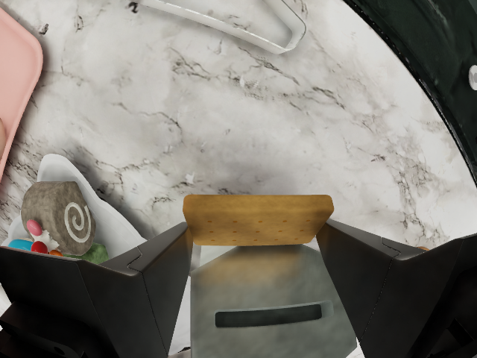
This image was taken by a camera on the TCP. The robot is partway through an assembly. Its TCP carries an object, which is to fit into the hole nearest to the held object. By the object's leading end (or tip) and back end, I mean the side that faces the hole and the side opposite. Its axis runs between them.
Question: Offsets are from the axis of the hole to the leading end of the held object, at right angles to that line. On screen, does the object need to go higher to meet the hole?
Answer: No
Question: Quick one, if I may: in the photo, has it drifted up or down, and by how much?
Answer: Up, 37.0 mm
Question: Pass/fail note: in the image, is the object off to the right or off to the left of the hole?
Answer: Off to the left
